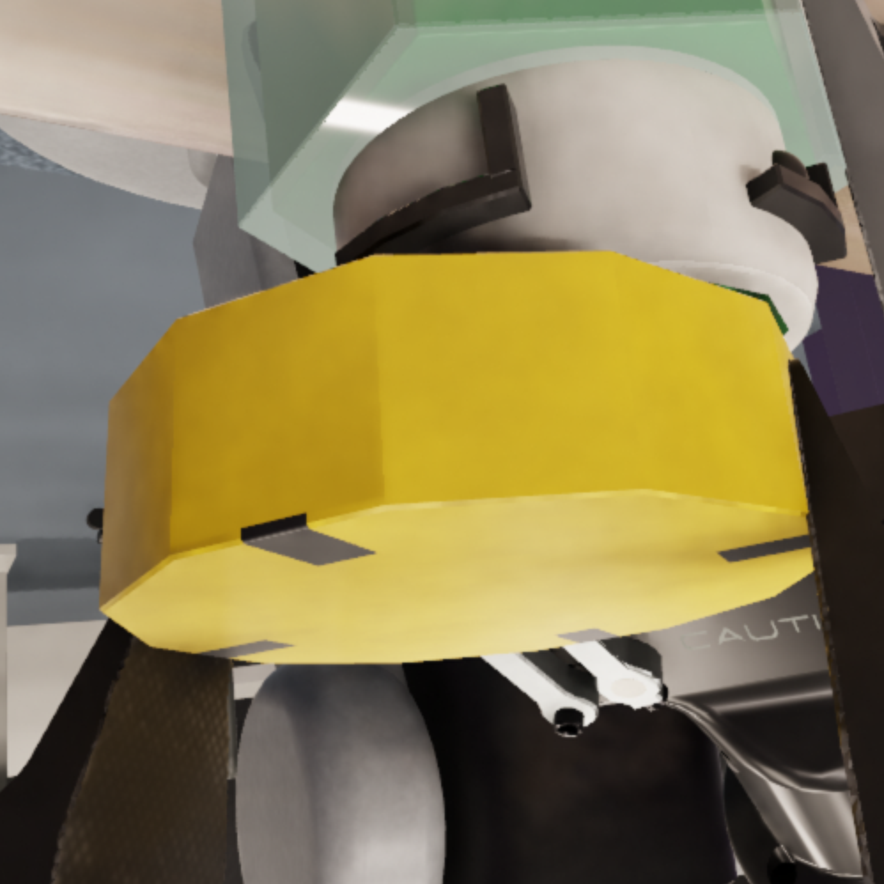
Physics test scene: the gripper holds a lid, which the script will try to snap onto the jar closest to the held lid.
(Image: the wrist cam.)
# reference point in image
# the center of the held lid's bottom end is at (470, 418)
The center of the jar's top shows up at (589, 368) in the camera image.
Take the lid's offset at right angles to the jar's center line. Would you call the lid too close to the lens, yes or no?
Yes
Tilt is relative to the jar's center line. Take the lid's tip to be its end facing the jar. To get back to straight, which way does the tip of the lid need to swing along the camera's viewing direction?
Toward the camera
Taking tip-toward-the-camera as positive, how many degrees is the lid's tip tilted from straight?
-4 degrees
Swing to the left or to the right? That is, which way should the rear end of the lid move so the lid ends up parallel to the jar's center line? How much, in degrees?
right, 3°
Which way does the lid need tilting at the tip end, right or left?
Left
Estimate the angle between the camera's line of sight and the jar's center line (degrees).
70°
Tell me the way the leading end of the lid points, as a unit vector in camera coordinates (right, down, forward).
[-0.11, -0.93, 0.34]
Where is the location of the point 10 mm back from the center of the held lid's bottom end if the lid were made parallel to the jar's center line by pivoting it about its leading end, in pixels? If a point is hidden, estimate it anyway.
(484, 519)
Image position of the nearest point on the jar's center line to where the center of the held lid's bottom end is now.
(595, 401)
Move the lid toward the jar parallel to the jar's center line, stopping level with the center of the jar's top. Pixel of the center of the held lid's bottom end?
(465, 384)
